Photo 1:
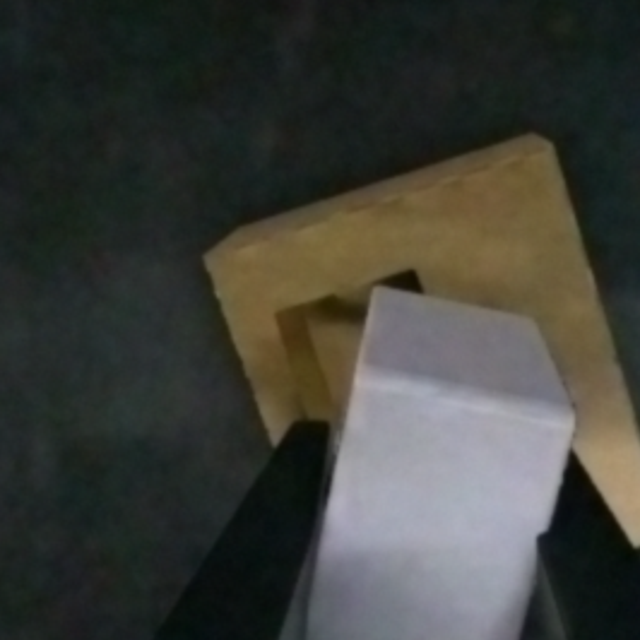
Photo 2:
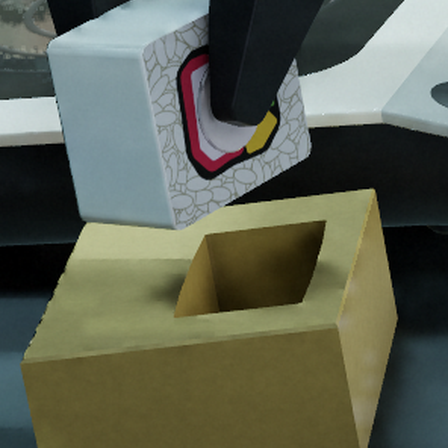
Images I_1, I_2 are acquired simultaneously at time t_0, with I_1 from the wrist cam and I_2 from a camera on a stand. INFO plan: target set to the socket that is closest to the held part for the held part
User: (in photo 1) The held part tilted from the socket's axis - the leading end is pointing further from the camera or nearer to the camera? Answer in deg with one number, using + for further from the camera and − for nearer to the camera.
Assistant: -1
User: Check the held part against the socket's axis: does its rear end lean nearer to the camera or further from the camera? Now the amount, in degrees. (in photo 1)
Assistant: Further, 1°
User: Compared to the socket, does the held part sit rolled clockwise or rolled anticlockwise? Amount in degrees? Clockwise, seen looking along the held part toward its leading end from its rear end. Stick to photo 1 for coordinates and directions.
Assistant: Clockwise, 30°
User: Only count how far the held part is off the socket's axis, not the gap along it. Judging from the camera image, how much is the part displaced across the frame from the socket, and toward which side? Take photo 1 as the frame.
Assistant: 5.3 mm toward the right
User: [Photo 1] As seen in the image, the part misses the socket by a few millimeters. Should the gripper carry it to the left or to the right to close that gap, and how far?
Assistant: To the left, 5.3 mm
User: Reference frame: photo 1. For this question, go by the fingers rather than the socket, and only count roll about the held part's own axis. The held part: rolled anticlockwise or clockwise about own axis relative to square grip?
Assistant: Clockwise
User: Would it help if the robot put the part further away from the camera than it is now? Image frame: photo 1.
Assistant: Yes
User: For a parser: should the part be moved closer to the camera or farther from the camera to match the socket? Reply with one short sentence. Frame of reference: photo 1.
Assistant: It should be moved farther from the camera.
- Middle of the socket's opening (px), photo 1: (385, 410)
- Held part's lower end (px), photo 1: (423, 434)
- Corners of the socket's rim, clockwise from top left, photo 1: (270, 313), (417, 266), (496, 503), (354, 546)
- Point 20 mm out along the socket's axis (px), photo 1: (376, 473)
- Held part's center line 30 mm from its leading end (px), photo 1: (424, 571)
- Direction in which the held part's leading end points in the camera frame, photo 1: [-0.01, -0.17, 0.99]
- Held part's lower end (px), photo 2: (198, 190)
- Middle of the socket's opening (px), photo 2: (251, 267)
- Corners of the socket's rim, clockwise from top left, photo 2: (202, 234), (329, 219), (304, 302), (170, 318)
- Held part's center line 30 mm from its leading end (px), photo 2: (164, 13)
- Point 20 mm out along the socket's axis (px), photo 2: (230, 152)
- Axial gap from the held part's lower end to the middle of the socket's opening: 14.7 mm
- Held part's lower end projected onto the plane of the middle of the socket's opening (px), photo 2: (214, 273)
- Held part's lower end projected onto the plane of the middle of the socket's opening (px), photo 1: (424, 392)
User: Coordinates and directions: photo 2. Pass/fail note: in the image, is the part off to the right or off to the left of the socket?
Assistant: Off to the left
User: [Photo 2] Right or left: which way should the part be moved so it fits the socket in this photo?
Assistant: right
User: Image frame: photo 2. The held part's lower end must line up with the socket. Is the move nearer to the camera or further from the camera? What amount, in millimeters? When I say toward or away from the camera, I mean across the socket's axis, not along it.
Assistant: Nearer, 0.4 mm
